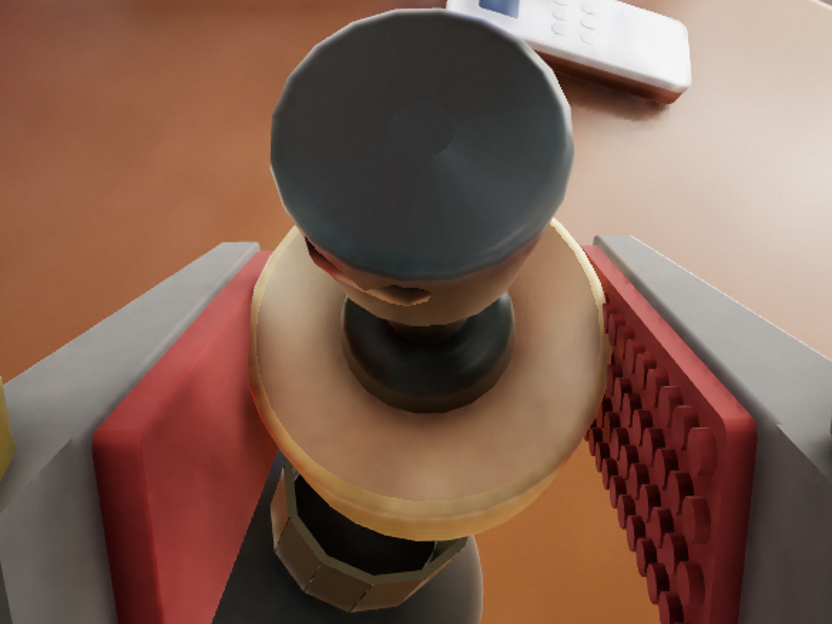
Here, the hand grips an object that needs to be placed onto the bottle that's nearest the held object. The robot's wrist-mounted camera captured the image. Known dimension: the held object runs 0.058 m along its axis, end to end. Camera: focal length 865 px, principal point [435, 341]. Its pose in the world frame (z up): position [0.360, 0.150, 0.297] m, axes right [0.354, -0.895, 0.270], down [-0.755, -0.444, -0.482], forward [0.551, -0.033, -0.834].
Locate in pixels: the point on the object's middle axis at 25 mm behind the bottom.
[427, 318]
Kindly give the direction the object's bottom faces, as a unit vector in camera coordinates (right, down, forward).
[0.00, 0.32, 0.95]
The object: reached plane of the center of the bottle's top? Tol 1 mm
no
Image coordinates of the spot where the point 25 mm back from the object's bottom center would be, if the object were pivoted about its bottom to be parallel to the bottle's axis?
[495, 280]
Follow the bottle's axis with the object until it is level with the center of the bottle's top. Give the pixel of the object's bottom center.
[372, 484]
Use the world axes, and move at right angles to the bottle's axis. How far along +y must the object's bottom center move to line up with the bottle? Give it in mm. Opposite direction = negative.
-1.6
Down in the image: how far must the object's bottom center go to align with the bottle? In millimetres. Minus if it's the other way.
-0.2
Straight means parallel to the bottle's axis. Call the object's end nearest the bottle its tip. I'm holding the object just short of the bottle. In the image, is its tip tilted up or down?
Up
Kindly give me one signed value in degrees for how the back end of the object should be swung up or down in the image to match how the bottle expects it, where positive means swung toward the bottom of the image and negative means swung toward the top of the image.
-11°
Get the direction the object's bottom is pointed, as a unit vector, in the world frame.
[0.28, -0.18, -0.94]
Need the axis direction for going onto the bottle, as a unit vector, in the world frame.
[0.00, 0.00, -1.00]
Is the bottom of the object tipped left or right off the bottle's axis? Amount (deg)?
15° right
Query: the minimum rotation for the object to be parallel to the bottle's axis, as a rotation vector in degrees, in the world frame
[10, 16, 0]
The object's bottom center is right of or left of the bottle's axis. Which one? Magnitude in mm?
1.8 mm left
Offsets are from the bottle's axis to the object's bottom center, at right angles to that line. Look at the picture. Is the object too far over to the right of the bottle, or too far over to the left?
left
